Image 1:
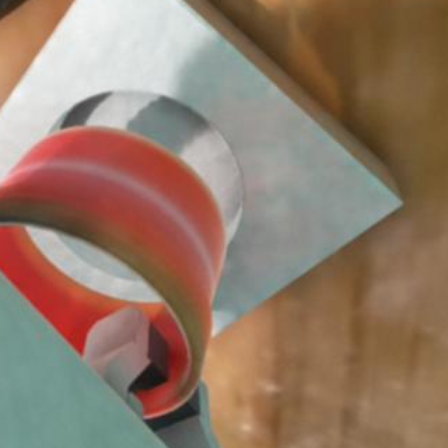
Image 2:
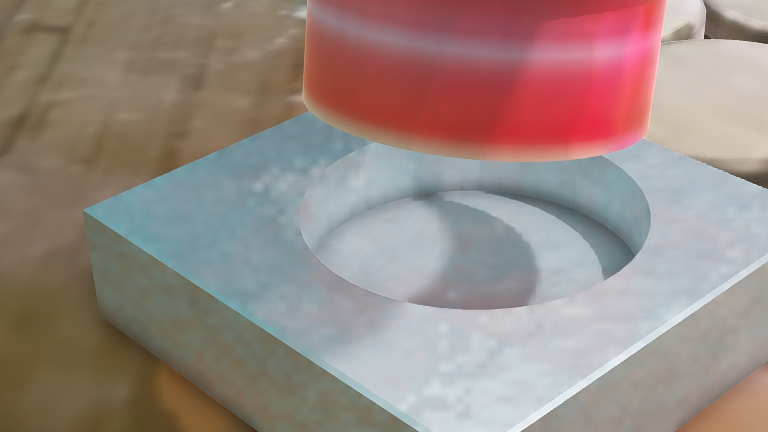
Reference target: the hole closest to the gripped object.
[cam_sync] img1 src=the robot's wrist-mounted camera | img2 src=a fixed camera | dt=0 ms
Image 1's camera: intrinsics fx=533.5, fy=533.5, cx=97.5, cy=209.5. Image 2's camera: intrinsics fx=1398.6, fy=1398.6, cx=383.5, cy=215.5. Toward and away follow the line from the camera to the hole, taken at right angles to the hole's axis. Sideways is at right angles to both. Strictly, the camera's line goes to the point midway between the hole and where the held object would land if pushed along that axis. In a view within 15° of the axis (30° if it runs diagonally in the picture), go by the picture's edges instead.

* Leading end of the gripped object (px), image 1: (113, 224)
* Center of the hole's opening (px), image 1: (133, 194)
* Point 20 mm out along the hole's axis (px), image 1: (117, 222)
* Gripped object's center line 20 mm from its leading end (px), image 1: (88, 271)
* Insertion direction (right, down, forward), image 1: [0.30, -0.45, 0.84]
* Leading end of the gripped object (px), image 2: (474, 105)
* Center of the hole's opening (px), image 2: (473, 208)
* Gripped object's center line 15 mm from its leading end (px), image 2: (482, 27)
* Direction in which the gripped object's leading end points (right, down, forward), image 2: [-0.07, 0.93, 0.36]
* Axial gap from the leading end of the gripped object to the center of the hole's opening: 23.5 mm
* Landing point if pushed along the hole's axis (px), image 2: (474, 211)
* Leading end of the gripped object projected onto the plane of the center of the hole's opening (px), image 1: (133, 191)

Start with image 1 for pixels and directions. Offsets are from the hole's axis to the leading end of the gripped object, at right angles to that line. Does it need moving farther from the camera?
Yes.

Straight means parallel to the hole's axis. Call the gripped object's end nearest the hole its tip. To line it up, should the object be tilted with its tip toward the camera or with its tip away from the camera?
Tilt it 12° with its tip away from the camera.

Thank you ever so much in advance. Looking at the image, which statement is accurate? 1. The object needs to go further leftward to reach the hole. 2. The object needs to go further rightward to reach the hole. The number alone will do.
2

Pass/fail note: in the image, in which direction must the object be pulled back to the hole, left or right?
Right
